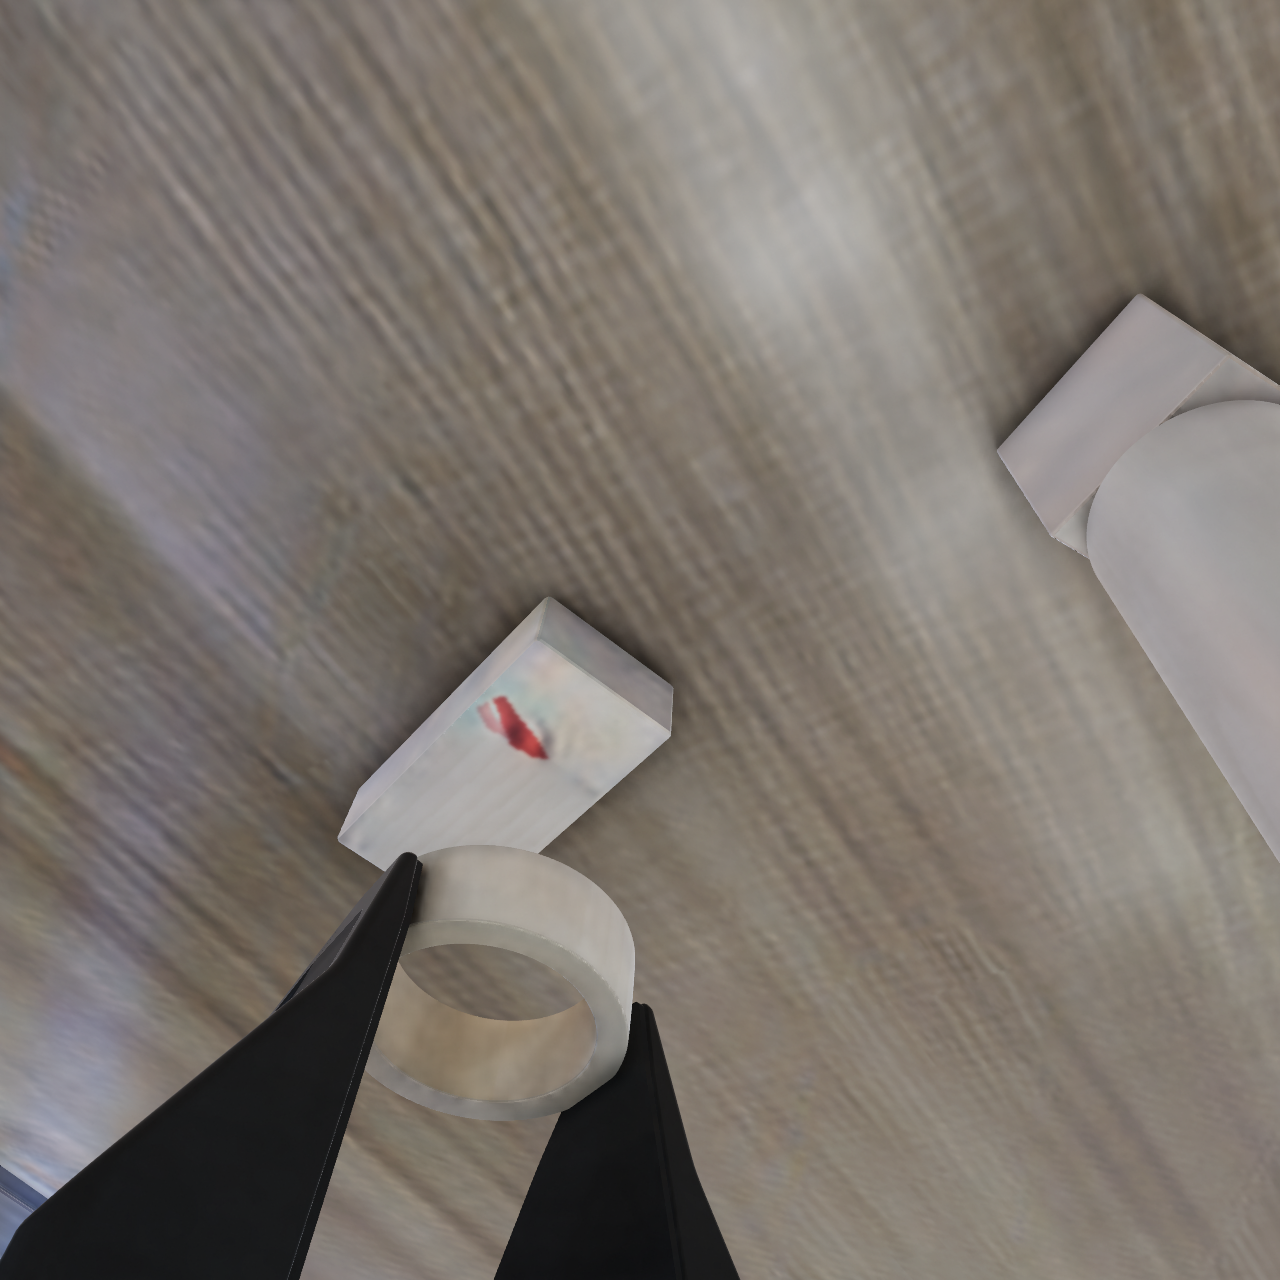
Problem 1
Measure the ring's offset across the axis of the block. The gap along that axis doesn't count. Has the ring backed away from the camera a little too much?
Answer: Yes
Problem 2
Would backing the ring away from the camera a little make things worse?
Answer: Yes
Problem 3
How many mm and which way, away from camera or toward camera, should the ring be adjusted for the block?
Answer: 3.2 mm toward the camera.
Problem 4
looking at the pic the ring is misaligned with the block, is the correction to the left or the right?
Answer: to the left
